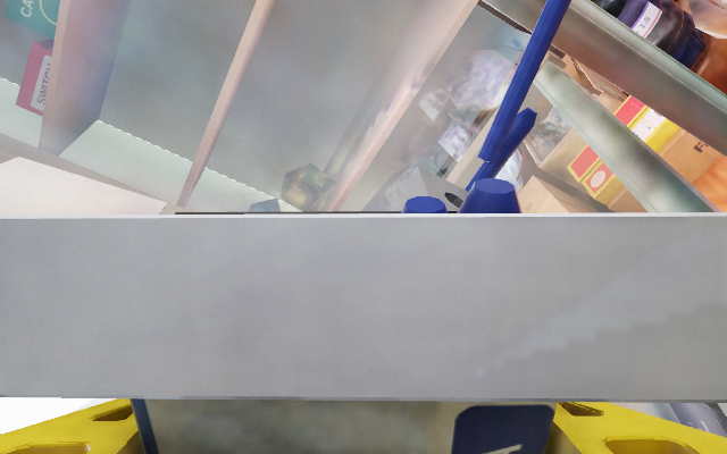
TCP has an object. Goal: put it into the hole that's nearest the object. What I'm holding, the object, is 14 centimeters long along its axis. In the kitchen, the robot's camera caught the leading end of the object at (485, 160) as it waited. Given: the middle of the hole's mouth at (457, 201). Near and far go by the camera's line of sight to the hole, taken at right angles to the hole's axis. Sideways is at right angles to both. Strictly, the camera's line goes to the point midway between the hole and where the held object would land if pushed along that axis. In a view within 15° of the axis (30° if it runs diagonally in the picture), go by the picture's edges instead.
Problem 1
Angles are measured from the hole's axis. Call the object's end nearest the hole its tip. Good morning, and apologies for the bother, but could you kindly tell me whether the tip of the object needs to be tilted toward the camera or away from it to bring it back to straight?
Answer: Away

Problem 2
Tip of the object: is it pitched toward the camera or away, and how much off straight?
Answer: Toward, 14°

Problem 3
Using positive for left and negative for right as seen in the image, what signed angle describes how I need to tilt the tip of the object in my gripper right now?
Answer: 11°

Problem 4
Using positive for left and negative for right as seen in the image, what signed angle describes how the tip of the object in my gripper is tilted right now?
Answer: -11°
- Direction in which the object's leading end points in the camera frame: [-0.38, 0.91, 0.18]
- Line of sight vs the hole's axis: 73°
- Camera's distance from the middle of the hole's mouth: 23.5 cm
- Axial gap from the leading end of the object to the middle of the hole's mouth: 22 mm
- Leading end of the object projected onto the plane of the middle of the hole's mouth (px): (457, 198)
